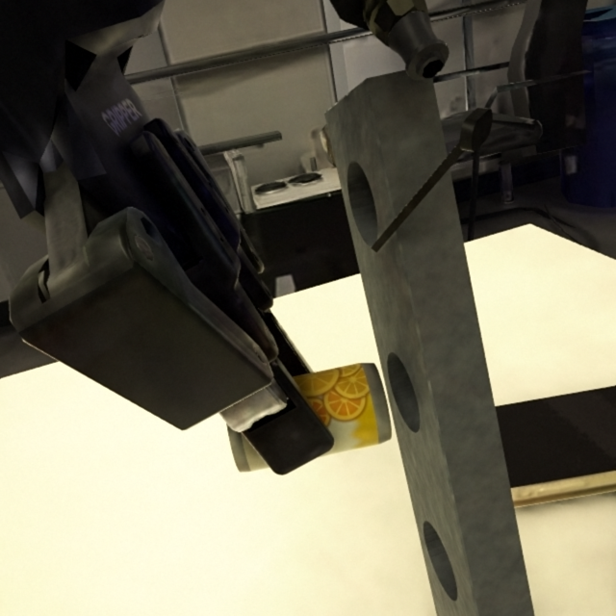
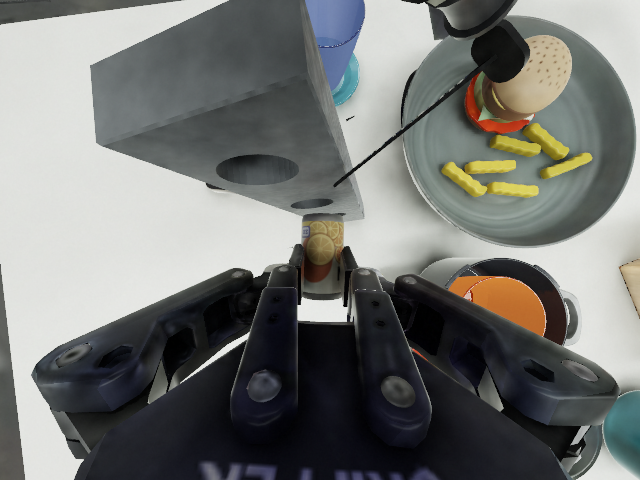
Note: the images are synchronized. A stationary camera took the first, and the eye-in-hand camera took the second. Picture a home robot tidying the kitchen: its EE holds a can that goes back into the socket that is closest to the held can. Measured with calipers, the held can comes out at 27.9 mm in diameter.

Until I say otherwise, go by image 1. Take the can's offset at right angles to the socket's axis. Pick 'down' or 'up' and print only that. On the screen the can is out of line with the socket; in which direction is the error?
down
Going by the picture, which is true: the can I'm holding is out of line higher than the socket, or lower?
lower
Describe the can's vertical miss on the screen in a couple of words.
Too far down
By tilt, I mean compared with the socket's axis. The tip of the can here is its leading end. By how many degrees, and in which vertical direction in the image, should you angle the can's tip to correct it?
5° up
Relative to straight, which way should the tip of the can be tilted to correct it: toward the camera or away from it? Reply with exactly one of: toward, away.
away
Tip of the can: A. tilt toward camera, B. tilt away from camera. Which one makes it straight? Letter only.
B
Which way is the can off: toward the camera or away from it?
Toward the camera, 6.9 mm.
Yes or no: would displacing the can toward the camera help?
No
